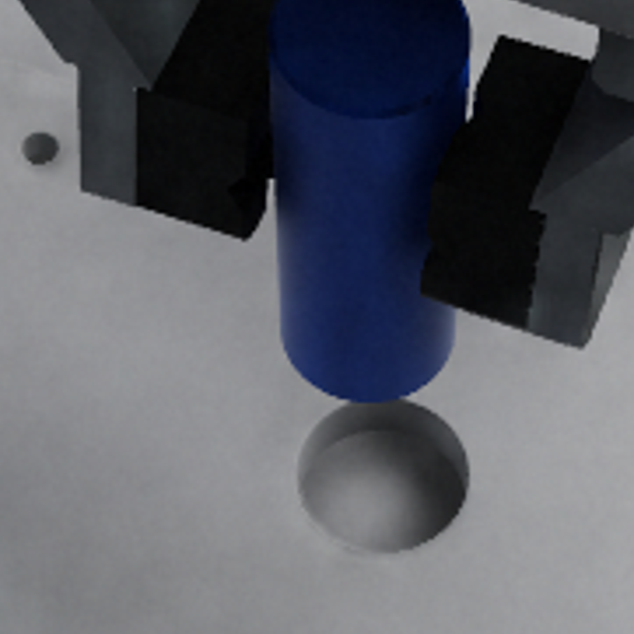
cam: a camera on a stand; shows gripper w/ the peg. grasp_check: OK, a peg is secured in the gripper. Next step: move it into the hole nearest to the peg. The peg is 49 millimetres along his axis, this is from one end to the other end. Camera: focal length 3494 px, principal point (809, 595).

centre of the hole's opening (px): (382, 474)
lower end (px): (368, 328)
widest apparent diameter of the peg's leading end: 176 px
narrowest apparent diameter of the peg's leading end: 152 px
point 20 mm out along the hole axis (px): (381, 383)
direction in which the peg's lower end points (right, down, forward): [-0.12, 0.41, 0.90]
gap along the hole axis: 33.8 mm
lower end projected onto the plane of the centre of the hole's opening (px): (371, 486)
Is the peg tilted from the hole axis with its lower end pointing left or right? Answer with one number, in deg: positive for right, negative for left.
-0.7
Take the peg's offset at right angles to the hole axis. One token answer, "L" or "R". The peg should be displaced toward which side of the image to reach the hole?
R
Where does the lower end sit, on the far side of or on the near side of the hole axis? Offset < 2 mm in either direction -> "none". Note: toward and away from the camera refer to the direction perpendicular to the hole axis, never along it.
none
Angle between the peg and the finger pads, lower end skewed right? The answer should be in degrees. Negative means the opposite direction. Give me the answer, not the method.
0.0
